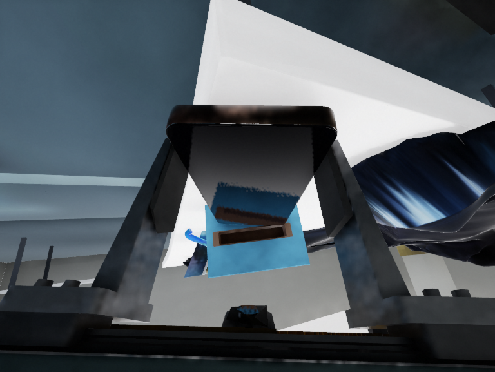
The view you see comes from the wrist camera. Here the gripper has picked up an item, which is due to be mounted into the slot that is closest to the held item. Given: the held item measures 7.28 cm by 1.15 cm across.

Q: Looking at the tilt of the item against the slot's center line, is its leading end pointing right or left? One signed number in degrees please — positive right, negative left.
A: 0.5
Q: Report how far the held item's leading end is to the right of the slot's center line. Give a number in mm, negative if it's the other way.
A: -1.5
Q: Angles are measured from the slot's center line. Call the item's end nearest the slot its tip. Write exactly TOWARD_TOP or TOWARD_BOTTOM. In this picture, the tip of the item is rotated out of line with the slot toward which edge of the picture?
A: TOWARD_BOTTOM
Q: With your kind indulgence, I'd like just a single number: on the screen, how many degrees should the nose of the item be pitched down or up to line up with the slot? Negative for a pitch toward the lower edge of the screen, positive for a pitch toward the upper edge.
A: +3.6°
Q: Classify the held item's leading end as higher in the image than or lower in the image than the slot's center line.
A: higher
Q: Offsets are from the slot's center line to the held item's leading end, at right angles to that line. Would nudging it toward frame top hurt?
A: Yes
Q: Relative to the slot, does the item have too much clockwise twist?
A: Yes.
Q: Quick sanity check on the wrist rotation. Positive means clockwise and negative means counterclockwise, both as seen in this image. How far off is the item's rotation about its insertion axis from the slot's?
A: 8.8°
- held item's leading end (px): (251, 219)
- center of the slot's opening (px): (252, 234)
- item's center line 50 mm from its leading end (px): (251, 204)
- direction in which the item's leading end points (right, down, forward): [0.02, 0.42, 0.91]
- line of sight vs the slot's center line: 7.9°
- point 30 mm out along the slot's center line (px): (252, 230)
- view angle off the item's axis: 15.4°
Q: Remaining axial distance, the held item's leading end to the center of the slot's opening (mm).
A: Unclear from nearly end-on: probably 0 to 18 mm. A look from the side would settle it.
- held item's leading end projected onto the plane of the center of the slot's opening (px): (251, 220)
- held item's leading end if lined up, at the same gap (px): (252, 233)
